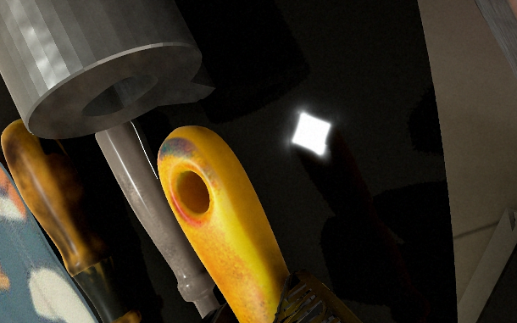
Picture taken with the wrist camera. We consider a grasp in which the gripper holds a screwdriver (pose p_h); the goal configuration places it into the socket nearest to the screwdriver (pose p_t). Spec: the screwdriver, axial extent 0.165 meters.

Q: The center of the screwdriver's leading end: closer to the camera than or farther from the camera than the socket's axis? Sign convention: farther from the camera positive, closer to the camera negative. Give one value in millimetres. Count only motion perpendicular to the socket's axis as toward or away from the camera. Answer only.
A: -7.8

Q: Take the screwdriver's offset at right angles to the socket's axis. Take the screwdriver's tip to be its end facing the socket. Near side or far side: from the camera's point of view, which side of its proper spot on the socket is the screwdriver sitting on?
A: Near side

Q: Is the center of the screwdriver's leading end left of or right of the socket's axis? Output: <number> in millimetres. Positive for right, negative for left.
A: +9.0

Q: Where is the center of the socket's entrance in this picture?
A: (120, 96)

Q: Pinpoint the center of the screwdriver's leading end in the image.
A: (177, 128)

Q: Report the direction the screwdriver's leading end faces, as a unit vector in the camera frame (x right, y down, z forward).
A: [-0.46, -0.88, 0.11]

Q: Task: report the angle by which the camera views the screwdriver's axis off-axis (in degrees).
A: 76

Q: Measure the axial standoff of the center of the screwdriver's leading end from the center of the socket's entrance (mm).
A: 15.7

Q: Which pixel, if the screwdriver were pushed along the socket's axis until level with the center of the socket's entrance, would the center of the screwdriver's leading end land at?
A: (148, 71)

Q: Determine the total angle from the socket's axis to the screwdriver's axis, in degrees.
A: 1
